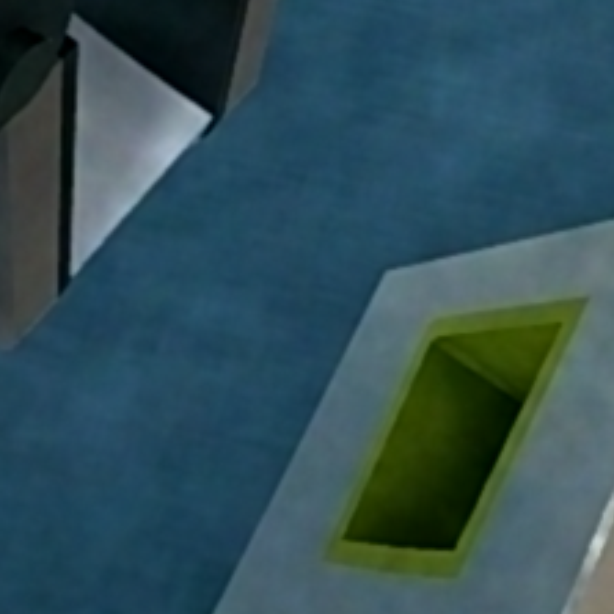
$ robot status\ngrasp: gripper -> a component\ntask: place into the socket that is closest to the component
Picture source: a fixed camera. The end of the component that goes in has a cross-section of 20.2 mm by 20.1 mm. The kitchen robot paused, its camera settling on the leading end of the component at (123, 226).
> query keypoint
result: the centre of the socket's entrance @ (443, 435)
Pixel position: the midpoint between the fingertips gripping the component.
(36, 107)
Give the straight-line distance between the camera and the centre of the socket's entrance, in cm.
14.4 cm
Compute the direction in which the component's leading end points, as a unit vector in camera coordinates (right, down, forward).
[0.69, 0.67, 0.26]
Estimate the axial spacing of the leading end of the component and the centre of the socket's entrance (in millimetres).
36 mm
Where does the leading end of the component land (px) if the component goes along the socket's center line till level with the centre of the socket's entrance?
(441, 435)
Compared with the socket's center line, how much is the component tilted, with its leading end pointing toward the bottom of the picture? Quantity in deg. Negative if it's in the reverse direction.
9.5
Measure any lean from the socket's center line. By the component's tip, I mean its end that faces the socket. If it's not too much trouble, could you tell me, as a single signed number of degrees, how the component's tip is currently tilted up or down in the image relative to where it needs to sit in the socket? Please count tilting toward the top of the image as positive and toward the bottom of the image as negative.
-9.5°
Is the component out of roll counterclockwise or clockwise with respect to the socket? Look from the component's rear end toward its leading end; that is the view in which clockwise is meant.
clockwise
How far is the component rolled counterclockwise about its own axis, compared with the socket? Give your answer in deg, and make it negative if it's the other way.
-9.7
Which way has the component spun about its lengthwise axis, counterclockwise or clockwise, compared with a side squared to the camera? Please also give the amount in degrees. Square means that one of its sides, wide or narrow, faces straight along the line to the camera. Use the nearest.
counterclockwise, 8.9°
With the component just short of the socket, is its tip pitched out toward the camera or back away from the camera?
Out toward the camera
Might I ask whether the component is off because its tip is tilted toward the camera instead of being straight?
Yes
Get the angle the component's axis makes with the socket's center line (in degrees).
10.9°
